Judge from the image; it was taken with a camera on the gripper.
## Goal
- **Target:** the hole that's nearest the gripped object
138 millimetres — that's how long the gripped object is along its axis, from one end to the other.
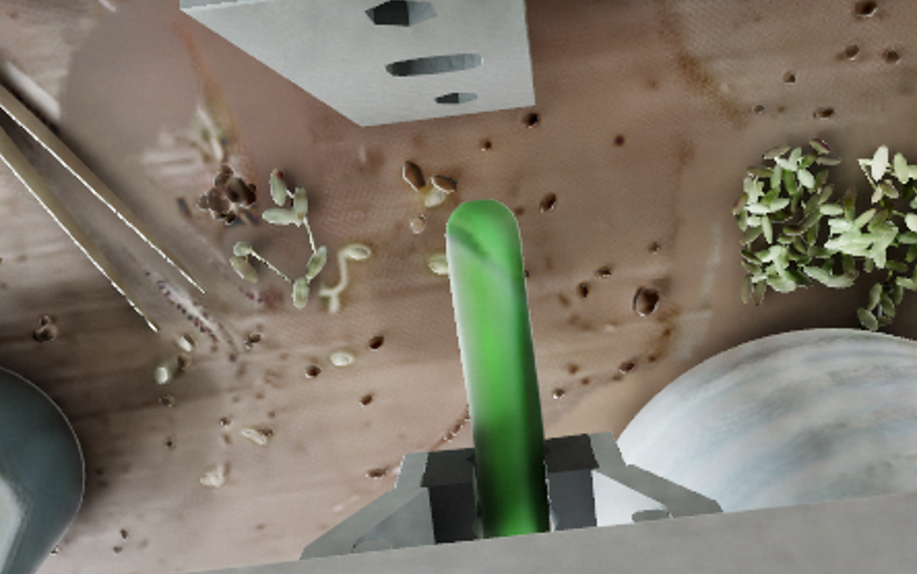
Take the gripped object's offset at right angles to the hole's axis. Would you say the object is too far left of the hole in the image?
No

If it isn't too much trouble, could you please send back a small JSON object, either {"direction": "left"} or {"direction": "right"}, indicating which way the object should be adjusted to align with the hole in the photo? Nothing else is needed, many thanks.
{"direction": "left"}

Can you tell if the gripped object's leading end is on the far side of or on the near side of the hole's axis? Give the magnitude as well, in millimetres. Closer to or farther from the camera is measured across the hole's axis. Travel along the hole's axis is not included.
Near side, 5 mm

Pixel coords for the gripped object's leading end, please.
(478, 200)

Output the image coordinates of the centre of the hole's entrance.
(434, 65)

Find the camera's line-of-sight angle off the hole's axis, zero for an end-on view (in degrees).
73°

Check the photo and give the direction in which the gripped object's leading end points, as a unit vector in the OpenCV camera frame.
[-0.11, -0.99, 0.09]

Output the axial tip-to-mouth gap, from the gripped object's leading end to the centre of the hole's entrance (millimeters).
31 mm

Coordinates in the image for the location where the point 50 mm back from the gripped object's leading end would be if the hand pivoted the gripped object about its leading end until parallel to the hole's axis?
(504, 446)

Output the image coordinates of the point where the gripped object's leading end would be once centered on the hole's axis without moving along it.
(449, 205)

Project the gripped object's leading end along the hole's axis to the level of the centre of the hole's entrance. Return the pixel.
(463, 55)
